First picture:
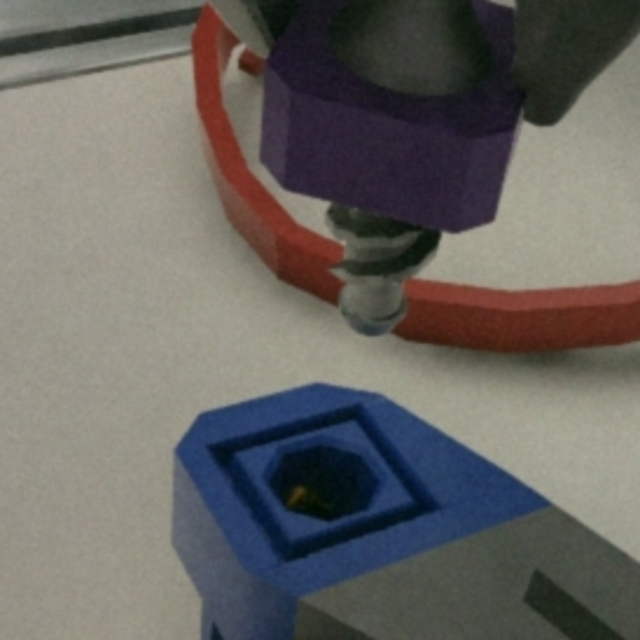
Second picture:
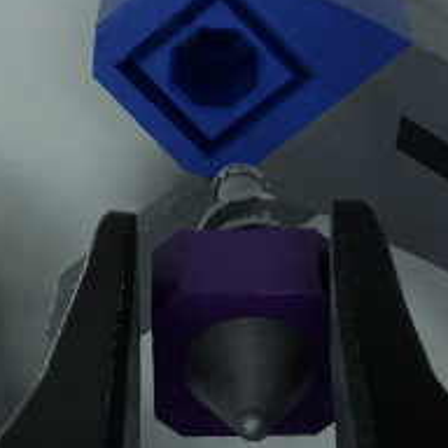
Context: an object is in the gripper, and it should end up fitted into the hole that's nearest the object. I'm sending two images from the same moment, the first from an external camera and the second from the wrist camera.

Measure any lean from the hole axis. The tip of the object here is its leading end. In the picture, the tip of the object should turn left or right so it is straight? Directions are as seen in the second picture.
right
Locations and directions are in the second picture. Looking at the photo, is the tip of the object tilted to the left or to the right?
To the left.
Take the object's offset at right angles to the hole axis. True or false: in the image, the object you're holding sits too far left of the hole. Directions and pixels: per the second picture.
False
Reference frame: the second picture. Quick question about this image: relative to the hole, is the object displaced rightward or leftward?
It's displaced rightward.
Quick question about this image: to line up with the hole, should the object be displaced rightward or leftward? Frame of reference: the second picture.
It should be displaced leftward.
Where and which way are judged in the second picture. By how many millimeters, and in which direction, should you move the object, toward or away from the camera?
2.4 mm toward the camera
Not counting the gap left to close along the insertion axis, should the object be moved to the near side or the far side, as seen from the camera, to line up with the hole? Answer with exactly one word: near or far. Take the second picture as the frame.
near
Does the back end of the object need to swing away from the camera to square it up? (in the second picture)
No
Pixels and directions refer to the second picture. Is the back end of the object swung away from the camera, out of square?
Yes
